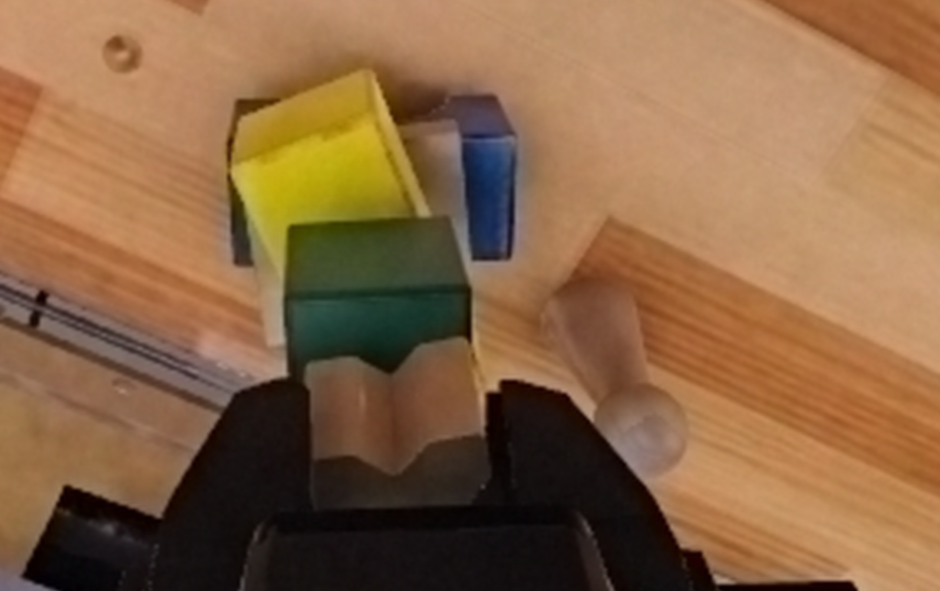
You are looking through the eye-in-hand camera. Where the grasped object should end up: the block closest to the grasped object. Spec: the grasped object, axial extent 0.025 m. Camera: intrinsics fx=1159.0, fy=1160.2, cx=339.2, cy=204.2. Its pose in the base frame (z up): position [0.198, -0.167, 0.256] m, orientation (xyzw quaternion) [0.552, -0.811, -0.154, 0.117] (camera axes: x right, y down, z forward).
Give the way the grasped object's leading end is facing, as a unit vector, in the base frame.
[0.01, -0.04, -1.00]

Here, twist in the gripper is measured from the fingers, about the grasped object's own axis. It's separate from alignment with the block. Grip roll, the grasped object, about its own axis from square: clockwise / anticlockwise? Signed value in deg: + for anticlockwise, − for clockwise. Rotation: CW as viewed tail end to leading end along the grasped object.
9

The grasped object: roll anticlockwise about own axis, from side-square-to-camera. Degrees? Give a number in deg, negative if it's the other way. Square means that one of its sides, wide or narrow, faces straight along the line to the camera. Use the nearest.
7

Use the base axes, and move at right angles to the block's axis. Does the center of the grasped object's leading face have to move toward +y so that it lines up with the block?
Yes

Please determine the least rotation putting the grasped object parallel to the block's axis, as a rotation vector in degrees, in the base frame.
[2, 0, 0]

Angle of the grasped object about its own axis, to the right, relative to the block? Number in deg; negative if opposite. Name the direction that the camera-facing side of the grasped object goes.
-8

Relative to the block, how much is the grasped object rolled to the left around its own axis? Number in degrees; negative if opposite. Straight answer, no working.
8

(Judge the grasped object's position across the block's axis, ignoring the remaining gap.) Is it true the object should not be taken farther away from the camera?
Yes

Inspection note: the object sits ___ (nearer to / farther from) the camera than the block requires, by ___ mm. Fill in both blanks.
Farther from, 3.1 mm
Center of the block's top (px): (380, 374)
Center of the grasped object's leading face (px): (400, 417)
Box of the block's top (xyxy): [281, 287, 474, 456]
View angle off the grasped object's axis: 34°
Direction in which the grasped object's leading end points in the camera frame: [0.01, -0.40, 0.92]
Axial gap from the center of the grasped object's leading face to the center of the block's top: 0.0081 m
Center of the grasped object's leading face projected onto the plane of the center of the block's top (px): (396, 389)
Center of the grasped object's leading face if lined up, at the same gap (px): (383, 401)
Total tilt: 2°
